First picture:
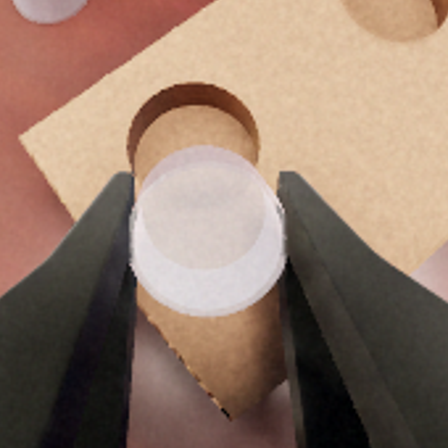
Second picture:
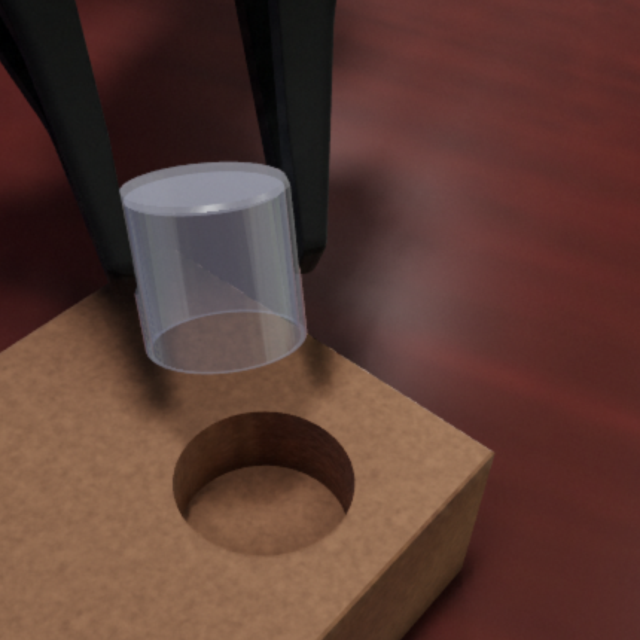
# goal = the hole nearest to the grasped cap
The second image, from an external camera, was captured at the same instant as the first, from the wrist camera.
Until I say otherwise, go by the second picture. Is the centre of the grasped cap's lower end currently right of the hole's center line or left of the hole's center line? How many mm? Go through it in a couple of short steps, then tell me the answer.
Leading end at (227, 339), hole at (265, 479)
Gap along the axis ≈ 14.1 mm
Pushed straight in, it lands at (229, 398)
Its miss has a component of 33.9 px left
Scale that way ≈ 6.22 px/mm
Offset = 33.9 / 6.22 = 5.5 mm
So: left, 5.5 mm

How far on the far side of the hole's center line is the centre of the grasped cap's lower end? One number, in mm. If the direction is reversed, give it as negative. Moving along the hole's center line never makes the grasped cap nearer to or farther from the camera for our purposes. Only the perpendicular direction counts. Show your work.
The second picture: leading end at (227, 339), hole at (265, 479)
The first picture: leading end at (204, 211), hole at (193, 143)
Let g be the gap along the axis, d the offset away from the second picture's camera, and s the offset to the right in the second picture
s ≈ -5.4 mm
In the second picture it looks 22.0 mm out along the axis: 0.6 g + 0.8 d + 0.02 s = 22.0
In the first picture it looks -13.0 mm out along the axis: 0.3 g - 0.92 d + 0.27 s = -13.0
Solving: g = 14.0 mm, d = 17.1 mm
So: 17.1

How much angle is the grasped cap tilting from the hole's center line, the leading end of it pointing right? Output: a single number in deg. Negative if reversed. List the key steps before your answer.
Leading end at (227, 339)
20 mm back along its center line: (208, 215)
If it were straight, that would be at (223, 240)
The difference has a component of 15.5 px left
At about 7.07 px/mm, that's 15.5 / 7.07 = 2.2 mm
Its top leans asin(2.2 / 20) = 6° that way, so its leading end points right
So: 6

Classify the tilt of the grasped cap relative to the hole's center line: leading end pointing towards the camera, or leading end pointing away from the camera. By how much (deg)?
towards, 22°
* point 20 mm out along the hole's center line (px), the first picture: (189, 112)
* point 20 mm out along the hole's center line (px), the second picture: (265, 396)
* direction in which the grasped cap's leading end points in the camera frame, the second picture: [0.03, 0.86, 0.50]
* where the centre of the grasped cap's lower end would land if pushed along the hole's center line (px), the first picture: (205, 225)
